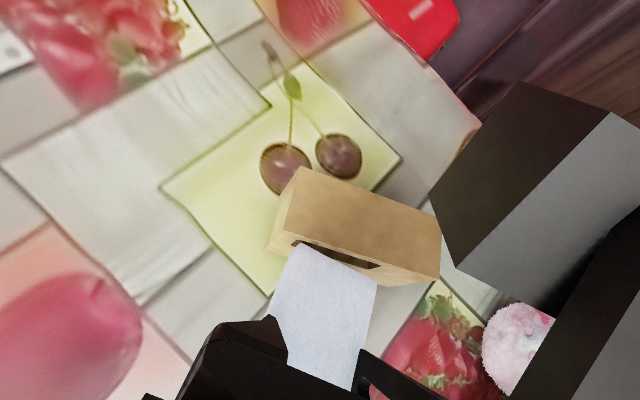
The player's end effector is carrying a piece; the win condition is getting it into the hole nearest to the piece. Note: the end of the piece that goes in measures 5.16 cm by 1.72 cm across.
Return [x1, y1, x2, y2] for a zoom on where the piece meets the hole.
[260, 140, 480, 360]
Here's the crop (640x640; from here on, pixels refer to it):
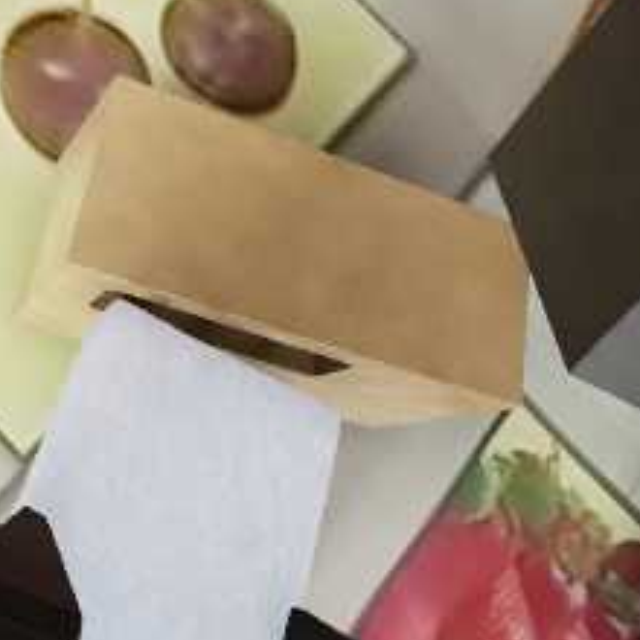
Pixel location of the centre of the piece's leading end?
[217, 365]
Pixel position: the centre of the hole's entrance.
[220, 336]
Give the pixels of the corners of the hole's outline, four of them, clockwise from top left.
[84, 306], [109, 287], [357, 366], [314, 377]
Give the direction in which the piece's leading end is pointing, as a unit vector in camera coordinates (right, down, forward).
[0.30, -0.75, 0.58]
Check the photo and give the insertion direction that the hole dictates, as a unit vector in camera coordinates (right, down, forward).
[0.21, -0.89, 0.40]
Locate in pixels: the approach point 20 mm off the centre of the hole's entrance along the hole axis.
[199, 436]
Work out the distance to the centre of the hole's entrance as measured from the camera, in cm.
18.7 cm
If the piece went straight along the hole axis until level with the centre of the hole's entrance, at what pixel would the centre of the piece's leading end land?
[222, 336]
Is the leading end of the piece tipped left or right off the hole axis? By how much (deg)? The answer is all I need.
5.5 deg right
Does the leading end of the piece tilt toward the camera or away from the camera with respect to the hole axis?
away
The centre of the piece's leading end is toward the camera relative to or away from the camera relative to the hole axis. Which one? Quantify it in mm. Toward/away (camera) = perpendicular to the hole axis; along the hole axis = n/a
Unclear from this view: probably between 3.0 mm toward and 7.0 mm away. I'd look again from closer, or from another side.
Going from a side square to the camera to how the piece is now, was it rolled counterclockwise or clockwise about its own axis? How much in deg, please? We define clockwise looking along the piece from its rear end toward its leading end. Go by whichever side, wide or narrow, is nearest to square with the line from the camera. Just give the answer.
19.7 deg clockwise
